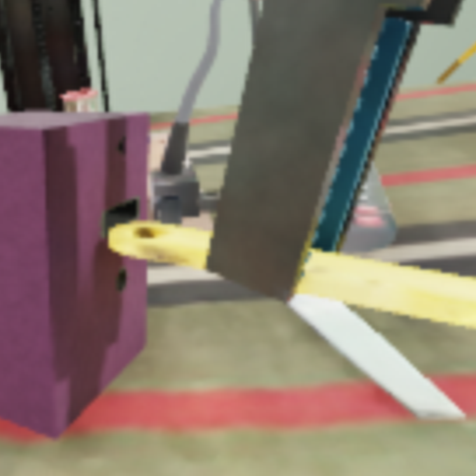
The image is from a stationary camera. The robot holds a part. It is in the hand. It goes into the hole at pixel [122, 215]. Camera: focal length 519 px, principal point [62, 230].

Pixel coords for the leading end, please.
[114, 232]

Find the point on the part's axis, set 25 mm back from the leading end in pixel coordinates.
[204, 250]

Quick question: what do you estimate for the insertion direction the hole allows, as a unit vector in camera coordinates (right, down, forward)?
[-0.84, -0.13, 0.52]

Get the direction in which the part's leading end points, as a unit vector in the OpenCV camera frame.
[-0.77, -0.16, 0.62]

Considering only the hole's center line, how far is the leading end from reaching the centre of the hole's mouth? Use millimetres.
1.4 mm

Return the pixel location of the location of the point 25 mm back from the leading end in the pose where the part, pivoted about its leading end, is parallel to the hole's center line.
[209, 246]

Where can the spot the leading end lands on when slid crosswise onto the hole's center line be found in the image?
[126, 216]

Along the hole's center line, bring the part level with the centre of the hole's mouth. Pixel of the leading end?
[109, 231]

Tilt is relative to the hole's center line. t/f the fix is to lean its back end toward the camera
false

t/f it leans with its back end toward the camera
true

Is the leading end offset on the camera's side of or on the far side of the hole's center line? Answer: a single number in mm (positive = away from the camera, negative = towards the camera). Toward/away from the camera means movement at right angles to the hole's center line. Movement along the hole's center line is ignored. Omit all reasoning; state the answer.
-6.1

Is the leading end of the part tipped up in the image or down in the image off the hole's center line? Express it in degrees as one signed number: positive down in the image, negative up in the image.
-2

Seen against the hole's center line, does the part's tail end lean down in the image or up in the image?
down

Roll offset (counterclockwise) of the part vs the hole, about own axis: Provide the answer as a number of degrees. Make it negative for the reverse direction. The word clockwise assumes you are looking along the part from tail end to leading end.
0

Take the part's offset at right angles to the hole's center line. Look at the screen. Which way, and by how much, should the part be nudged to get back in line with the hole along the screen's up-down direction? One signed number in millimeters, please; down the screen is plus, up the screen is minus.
-4.8 mm

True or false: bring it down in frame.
False
